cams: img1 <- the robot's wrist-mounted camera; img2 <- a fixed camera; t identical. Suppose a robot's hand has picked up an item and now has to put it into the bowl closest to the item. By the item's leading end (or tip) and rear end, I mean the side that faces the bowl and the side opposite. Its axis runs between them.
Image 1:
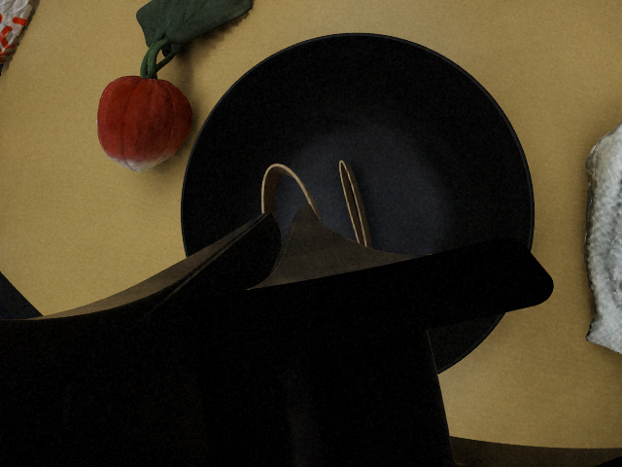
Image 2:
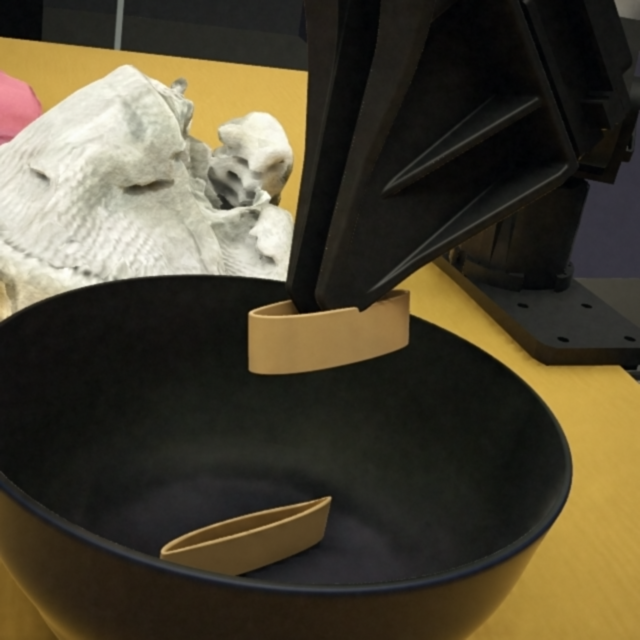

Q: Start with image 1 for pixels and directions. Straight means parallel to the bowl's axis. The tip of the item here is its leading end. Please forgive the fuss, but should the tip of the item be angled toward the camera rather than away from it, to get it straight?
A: Yes
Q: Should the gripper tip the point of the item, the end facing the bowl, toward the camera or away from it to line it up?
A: Toward the camera
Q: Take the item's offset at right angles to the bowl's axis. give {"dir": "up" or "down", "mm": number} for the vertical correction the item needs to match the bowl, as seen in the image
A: {"dir": "up", "mm": 11.0}
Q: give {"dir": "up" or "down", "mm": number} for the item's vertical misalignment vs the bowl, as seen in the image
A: {"dir": "down", "mm": 11.0}
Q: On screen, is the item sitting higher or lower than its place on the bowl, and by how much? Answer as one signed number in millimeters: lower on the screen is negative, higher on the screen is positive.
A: -11.0 mm
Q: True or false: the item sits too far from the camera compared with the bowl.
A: True
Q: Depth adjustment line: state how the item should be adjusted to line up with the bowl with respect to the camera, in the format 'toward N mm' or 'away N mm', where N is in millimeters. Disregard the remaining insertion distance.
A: toward 9.2 mm
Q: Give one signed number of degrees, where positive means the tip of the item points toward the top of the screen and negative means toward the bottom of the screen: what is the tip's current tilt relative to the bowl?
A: -3
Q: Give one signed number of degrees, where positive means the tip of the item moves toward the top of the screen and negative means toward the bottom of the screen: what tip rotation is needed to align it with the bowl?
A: 3
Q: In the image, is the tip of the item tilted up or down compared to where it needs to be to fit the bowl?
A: down
